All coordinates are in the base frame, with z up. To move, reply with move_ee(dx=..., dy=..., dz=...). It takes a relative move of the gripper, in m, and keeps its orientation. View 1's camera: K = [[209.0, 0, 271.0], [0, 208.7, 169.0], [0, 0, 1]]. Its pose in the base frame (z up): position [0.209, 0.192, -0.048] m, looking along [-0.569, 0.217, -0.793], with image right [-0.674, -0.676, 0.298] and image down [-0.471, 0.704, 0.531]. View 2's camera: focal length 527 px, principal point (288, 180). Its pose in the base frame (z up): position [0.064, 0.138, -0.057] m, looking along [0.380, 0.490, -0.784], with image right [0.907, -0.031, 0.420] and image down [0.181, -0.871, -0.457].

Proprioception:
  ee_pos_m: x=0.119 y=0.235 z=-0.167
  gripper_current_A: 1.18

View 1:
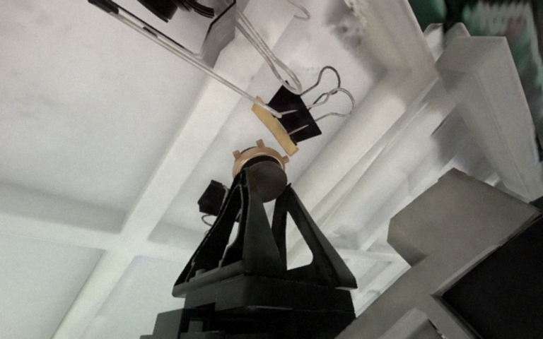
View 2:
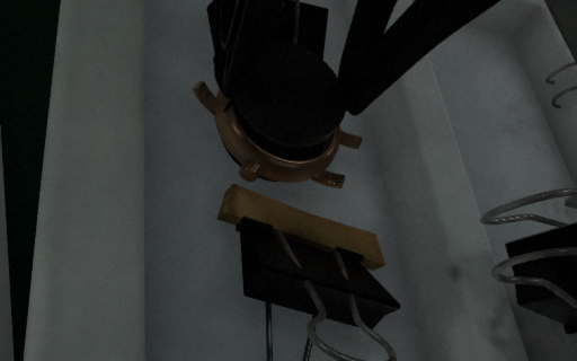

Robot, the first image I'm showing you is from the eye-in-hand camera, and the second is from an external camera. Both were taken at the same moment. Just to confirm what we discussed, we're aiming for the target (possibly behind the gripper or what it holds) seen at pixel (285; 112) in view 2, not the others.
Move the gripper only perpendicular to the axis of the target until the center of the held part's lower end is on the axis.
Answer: move_ee(dx=0.002, dy=-0.001, dz=0.000)
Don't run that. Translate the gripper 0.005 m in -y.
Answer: move_ee(dx=0.000, dy=-0.005, dz=0.000)
